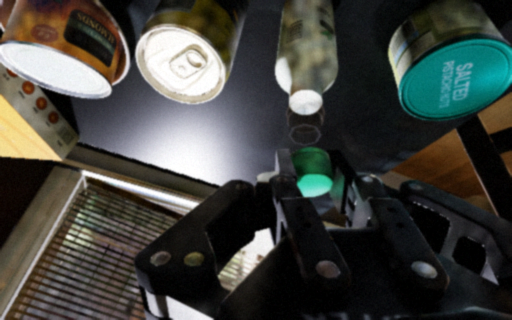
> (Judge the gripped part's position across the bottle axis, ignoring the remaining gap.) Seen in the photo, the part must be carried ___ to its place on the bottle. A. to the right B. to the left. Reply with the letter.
B
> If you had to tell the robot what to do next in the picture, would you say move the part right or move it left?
I'd say move it left.
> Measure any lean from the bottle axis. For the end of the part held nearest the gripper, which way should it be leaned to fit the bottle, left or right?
left
